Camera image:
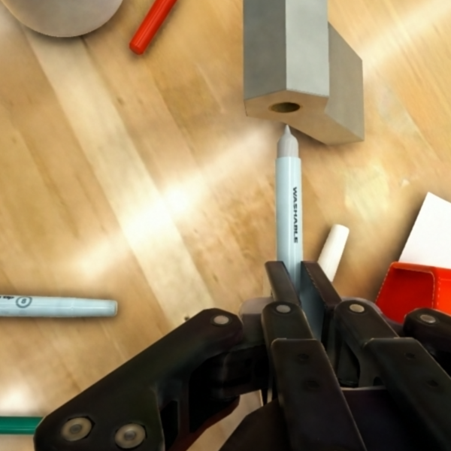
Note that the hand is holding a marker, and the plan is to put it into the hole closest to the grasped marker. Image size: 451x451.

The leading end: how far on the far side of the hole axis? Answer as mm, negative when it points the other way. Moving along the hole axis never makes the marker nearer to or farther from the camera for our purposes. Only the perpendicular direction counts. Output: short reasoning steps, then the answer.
Leading end at [286, 125], hole at [285, 107]
Gap along the axis ≈ 8.8 mm
Pushed straight in, it lands at [286, 104]
Its miss has a component of 3.5 px towards the camera
Scale that way ≈ 0.85 px/mm
Offset = 3.5 / 0.85 = 4.1 mm
=> -4.1
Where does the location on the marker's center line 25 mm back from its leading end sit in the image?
[287, 185]
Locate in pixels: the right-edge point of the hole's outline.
[300, 107]
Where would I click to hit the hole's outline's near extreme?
[285, 102]
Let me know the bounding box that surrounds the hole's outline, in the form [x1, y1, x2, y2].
[270, 102, 300, 112]
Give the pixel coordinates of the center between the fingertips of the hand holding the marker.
[288, 283]
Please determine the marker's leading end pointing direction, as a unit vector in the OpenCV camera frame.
[0.00, -0.99, 0.13]
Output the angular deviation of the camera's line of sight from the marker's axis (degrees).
70
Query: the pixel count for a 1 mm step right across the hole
2.4
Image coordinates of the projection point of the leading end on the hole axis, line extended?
[285, 128]
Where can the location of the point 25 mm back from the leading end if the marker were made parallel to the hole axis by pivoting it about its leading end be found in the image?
[287, 185]
